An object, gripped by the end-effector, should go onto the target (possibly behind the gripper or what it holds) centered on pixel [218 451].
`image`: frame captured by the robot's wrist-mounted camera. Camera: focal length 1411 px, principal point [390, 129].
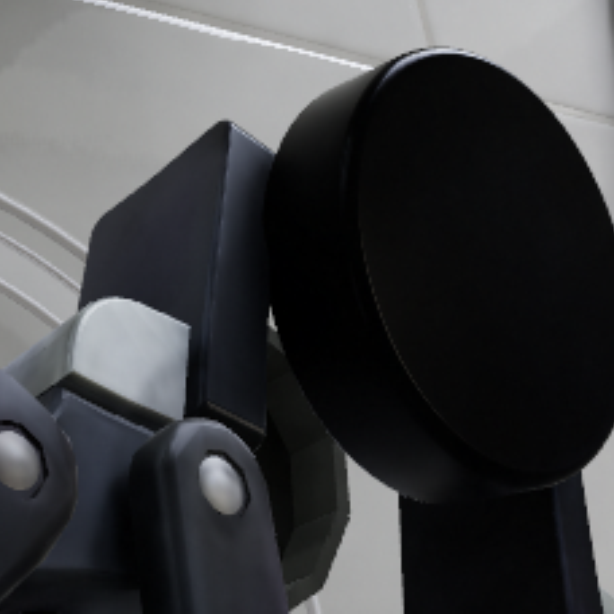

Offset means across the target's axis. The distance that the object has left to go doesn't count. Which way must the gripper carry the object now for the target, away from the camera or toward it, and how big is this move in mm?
Toward the camera, 8.4 mm.
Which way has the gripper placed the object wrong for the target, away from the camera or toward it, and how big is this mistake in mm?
Away from the camera, 8.4 mm.
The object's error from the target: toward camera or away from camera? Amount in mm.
Away from camera, 8.4 mm.
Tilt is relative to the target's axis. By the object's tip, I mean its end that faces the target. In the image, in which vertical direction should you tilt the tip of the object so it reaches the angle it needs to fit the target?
Down
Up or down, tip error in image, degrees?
Up 8°
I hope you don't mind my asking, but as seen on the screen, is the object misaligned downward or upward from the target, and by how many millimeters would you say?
Upward, 5.6 mm
